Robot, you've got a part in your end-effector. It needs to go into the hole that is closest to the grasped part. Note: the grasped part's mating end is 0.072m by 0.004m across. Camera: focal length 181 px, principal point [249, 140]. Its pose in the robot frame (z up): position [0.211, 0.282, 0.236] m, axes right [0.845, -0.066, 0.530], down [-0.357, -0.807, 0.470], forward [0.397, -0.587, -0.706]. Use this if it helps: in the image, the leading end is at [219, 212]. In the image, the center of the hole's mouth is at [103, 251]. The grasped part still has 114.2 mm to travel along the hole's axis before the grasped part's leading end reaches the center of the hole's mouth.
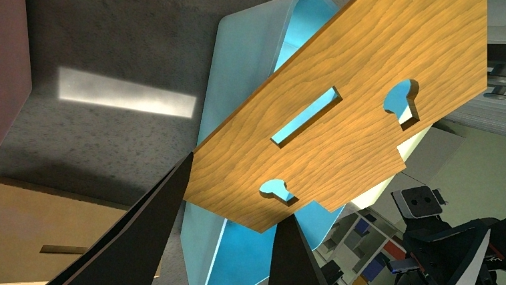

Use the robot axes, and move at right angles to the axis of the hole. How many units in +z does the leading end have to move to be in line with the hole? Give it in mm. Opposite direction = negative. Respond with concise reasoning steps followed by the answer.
Move down in the image ≈ -0.8 mm, along [-0.17, -0.57, 0.80]
Move away from the camera ≈ 2.6 mm, along [0.66, -0.67, -0.34]
z: -0.8 × 0.8 + 2.6 × -0.34 = -1.5 mm
=> -1.5

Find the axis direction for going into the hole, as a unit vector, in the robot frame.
[-0.73, -0.47, -0.49]

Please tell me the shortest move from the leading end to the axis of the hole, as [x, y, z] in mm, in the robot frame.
[1.9, -1.3, -1.6]

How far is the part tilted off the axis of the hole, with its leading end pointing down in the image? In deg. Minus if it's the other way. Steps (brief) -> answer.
Leading end at [219, 212]
50 mm back along its center line: [290, 158]
If it were straight, that would be at [305, 182]
The difference has a component of 27.3 px up in the image
At about 2.21 px/mm, that's 27.3 / 2.21 = 12.4 mm
Its tail end leans asin(12.4 / 50) = 14° that way, so its leading end points down in the image
=> +14

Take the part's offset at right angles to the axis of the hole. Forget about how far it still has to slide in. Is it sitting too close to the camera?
Yes

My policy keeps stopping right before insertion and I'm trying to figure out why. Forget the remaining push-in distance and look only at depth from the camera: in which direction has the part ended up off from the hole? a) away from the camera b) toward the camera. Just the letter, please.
b

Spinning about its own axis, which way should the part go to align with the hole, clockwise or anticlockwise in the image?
It should go anticlockwise.

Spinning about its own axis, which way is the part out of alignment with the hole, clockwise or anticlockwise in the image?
It's out clockwise.

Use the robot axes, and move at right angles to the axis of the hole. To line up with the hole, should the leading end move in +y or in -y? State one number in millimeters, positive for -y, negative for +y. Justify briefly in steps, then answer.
Move down in the image ≈ -0.8 mm, along [-0.17, -0.57, 0.80]
Move away from the camera ≈ 2.6 mm, along [0.66, -0.67, -0.34]
y: -0.8 × -0.57 + 2.6 × -0.67 = -1.3 mm
=> +1.3

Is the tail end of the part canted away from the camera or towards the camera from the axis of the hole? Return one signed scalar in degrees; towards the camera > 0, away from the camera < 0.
+3

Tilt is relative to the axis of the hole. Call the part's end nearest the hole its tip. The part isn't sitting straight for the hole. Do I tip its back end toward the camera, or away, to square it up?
Away
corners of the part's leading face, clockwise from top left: [160, 182], [259, 228], [261, 234], [158, 189]
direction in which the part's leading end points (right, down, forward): [-0.73, 0.63, 0.29]
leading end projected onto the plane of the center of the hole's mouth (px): [99, 254]
